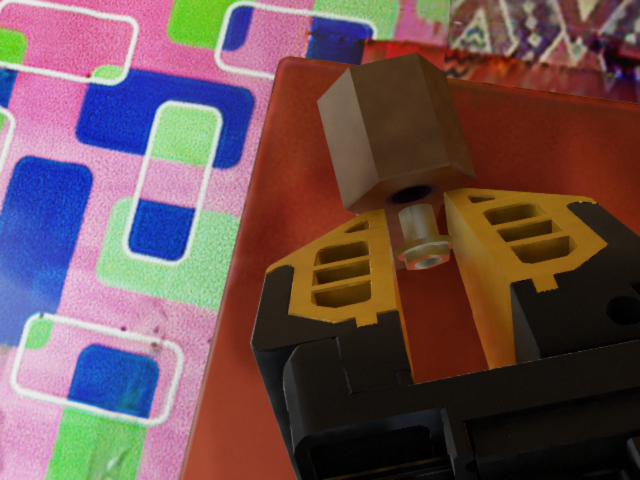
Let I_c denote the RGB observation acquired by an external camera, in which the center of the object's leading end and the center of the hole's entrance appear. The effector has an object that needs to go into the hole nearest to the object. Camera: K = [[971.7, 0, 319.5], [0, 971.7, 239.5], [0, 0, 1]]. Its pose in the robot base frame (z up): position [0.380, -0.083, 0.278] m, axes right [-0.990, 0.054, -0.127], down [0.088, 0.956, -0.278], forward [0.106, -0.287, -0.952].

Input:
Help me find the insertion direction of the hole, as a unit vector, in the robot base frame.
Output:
[0.17, -0.98, 0.00]
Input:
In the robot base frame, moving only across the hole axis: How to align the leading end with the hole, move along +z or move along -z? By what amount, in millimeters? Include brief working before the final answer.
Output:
Move right ≈ 0.0 mm, along [-0.98, -0.17, 0.05]
Move to the far side ≈ -2.7 mm, along [-0.05, -0.01, -1.00]
z: 0.0 × 0.05 + -2.7 × -1.0 = 2.7 mm
=> +z, 2.7 mm
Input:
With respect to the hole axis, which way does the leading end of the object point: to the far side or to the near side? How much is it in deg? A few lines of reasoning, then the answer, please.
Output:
Leading end at (415, 210)
10 mm back along its center line: (425, 250)
If it were straight, that would be at (426, 250)
The difference has a component of 0.1 px to the far side
At about 1.15 px/mm, that's 0.1 / 1.15 = 0.1 mm
Its rear end leans asin(0.1 / 10) = 1° that way, so its leading end points to the near side
=> Near side, 1°
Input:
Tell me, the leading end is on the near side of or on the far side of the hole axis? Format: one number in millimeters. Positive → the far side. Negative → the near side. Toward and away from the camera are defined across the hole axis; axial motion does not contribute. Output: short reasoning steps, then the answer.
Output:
Leading end at (415, 210), hole at (410, 194)
Gap along the axis ≈ 3.0 mm
Pushed straight in, it lands at (411, 198)
Its miss has a component of 3.7 px to the far side
Scale that way ≈ 1.37 px/mm
Offset = 3.7 / 1.37 = 2.7 mm
=> 2.7
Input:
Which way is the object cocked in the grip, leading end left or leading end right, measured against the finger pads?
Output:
Left
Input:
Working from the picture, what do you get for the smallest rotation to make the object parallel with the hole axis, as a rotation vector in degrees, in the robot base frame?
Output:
[0, 0, 1]
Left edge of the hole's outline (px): (389, 200)
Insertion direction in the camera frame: [-0.22, -0.93, 0.30]
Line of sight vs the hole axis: 71°
